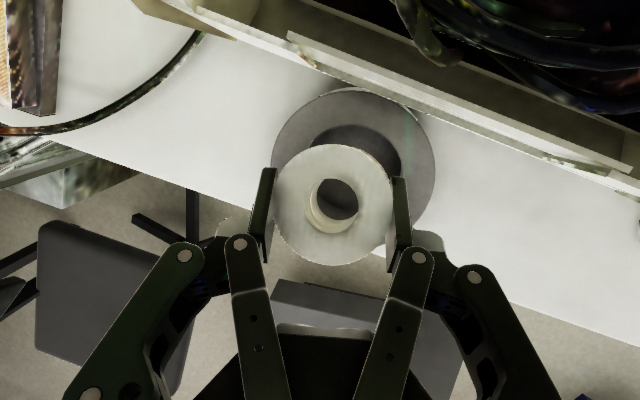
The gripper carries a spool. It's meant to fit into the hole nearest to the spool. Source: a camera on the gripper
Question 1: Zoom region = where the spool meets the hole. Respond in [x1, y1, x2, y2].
[230, 50, 490, 310]
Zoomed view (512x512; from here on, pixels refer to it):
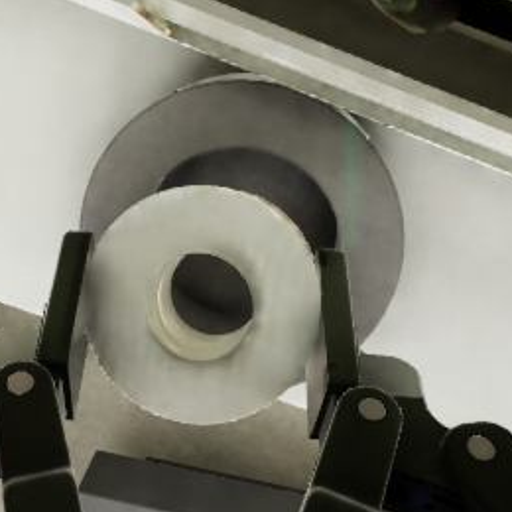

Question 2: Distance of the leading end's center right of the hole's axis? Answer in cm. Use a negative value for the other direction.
-0.20

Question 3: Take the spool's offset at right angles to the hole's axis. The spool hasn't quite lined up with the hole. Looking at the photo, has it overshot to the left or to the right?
It has overshot to the left.

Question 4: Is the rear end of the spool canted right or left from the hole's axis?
Left

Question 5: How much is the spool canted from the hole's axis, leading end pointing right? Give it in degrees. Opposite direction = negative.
4

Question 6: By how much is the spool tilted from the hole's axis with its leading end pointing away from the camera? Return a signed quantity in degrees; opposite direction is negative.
12

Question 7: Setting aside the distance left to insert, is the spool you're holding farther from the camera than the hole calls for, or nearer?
Farther
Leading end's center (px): [215, 290]
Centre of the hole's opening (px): [236, 248]
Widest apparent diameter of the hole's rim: 203 px
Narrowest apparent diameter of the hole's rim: 194 px
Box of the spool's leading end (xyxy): [116, 187, 318, 389]
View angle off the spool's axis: 9 degrees
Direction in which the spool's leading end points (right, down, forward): [0.16, -0.12, 0.98]
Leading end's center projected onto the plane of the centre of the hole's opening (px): [218, 280]
